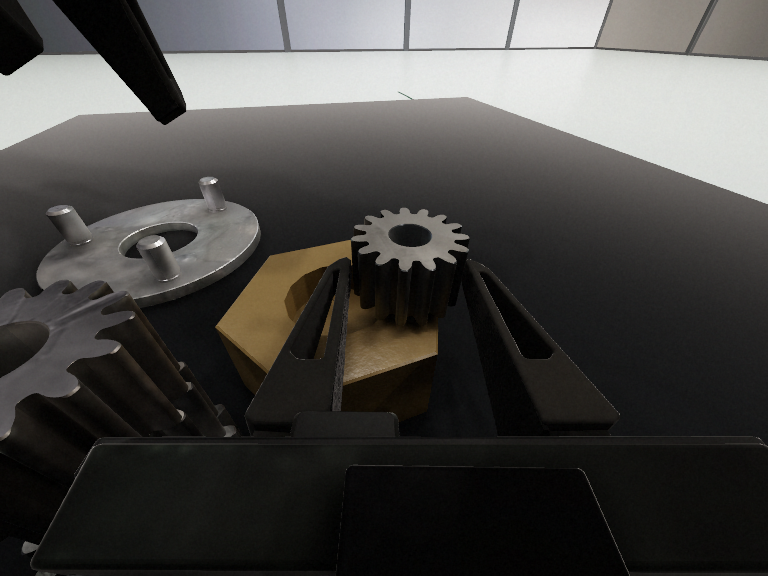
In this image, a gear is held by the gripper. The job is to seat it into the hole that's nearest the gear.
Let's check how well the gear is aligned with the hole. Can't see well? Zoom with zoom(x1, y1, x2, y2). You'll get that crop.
zoom(200, 100, 570, 470)
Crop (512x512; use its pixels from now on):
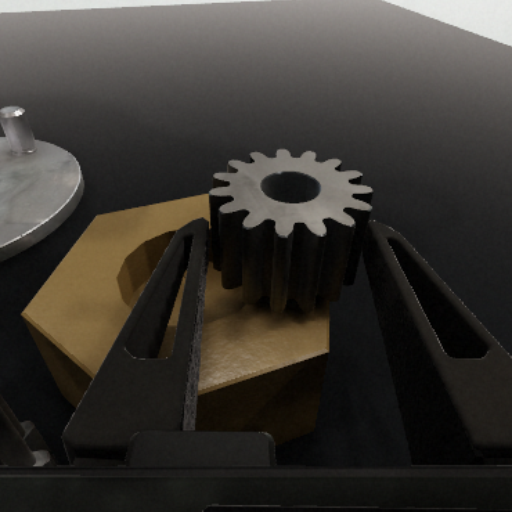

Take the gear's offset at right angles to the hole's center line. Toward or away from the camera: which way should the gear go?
Away from the camera

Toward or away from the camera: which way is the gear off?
Toward the camera
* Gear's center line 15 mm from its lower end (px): (287, 219)
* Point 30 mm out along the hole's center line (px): (181, 183)
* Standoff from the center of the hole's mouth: 4.7 mm

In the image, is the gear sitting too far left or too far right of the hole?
Right
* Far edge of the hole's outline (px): (196, 227)
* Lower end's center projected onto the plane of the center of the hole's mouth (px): (283, 272)
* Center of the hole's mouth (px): (192, 270)
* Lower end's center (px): (284, 260)
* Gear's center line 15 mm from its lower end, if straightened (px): (287, 218)
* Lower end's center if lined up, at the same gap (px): (190, 258)
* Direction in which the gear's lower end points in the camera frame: [-0.02, 0.75, 0.66]

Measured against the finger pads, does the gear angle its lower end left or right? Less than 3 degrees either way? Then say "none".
none
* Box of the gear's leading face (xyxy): [213, 219, 355, 313]

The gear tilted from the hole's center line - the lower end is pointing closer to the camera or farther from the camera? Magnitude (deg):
1 degree farther
